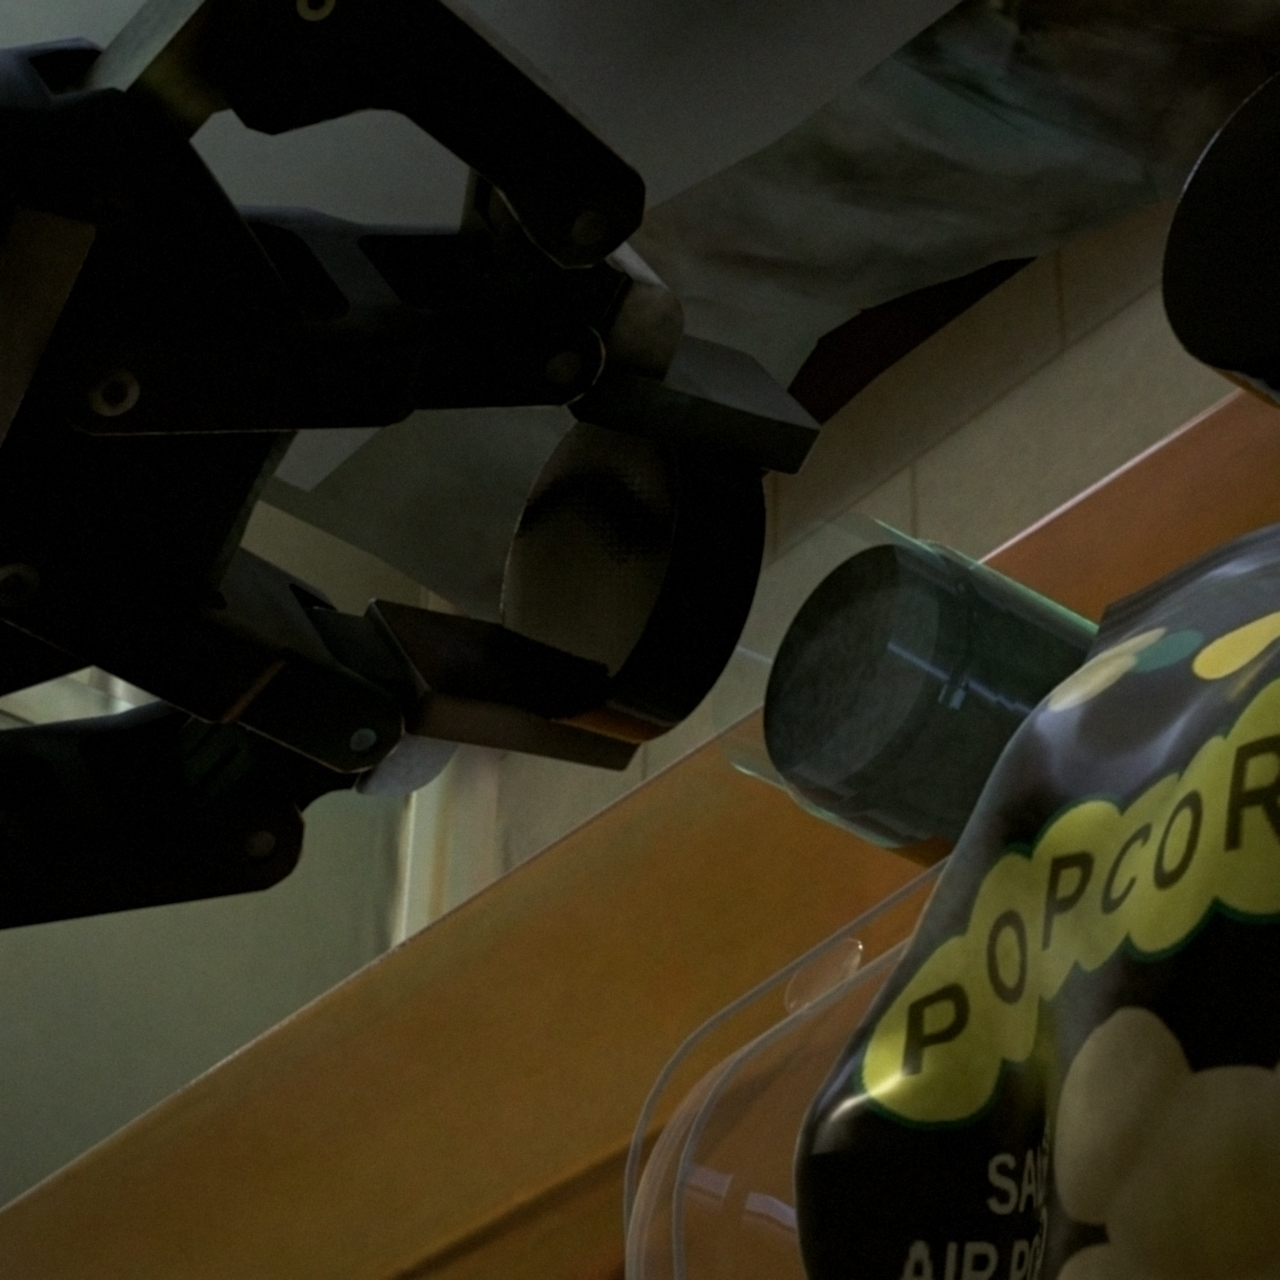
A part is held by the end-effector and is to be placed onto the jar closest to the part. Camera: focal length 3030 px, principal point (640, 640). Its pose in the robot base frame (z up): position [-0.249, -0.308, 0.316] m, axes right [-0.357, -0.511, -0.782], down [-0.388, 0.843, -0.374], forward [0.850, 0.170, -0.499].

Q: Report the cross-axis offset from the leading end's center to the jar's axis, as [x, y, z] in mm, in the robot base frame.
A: [4.5, 0.4, 0.0]
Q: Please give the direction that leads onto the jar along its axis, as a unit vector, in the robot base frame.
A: [0.00, 0.00, -1.00]
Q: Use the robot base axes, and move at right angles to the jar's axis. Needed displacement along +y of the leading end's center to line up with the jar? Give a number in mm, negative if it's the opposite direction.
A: 0.4
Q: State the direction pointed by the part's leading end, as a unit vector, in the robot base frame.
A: [0.03, -0.14, -0.99]
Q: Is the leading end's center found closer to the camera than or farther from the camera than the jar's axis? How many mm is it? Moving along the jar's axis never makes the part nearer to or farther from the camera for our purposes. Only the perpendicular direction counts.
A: Closer, 4.5 mm
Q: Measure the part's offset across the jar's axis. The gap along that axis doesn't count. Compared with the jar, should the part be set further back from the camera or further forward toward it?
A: Further back
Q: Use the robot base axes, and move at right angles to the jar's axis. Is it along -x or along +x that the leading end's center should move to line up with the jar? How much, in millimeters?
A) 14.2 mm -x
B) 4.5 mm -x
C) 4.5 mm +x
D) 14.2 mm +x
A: C
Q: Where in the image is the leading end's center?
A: (669, 579)
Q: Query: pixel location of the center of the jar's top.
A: (848, 664)
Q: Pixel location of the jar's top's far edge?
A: (784, 633)
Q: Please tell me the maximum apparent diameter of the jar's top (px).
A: 261 px
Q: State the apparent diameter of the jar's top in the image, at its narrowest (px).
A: 145 px
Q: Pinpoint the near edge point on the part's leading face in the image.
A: (749, 618)
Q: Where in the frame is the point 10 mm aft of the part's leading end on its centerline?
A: (605, 560)
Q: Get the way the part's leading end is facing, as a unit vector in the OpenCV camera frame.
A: [0.83, 0.24, 0.50]
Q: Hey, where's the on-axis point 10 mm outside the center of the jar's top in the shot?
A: (793, 637)
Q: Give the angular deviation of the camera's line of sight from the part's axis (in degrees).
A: 60 deg
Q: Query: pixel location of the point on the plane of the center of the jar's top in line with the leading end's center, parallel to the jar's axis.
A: (863, 675)
